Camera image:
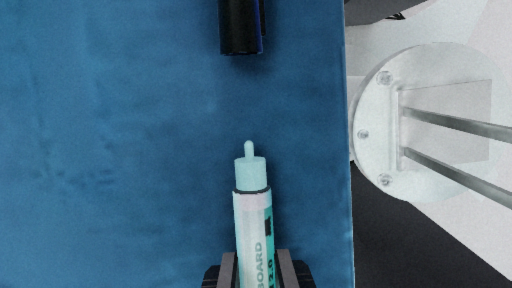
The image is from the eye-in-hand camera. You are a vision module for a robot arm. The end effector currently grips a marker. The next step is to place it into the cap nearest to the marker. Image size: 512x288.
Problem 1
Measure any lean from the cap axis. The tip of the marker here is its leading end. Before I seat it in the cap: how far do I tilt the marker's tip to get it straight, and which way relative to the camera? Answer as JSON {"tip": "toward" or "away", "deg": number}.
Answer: {"tip": "toward", "deg": 4}
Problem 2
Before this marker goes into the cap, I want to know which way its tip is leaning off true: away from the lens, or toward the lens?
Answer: Away from the lens
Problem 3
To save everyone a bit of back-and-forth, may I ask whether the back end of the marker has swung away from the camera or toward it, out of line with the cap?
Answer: Toward
